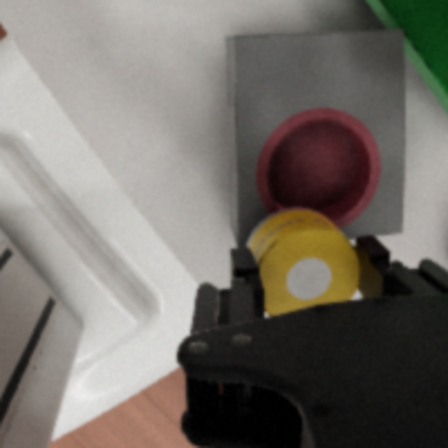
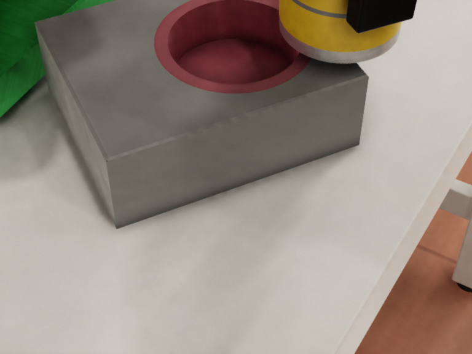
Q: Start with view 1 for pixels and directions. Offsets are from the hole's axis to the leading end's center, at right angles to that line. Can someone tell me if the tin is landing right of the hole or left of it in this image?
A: It's landing left of it.

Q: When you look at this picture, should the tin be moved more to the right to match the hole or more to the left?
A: right

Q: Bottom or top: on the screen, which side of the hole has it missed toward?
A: bottom
